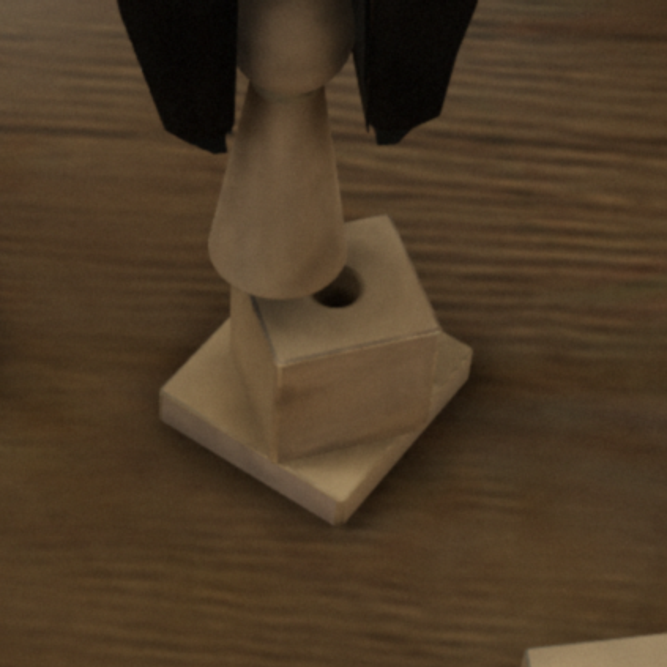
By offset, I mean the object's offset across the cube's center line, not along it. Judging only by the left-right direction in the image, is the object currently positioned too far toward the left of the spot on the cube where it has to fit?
Yes
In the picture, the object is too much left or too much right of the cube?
Too much left
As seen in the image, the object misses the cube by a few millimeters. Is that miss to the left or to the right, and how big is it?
To the left, 11 mm
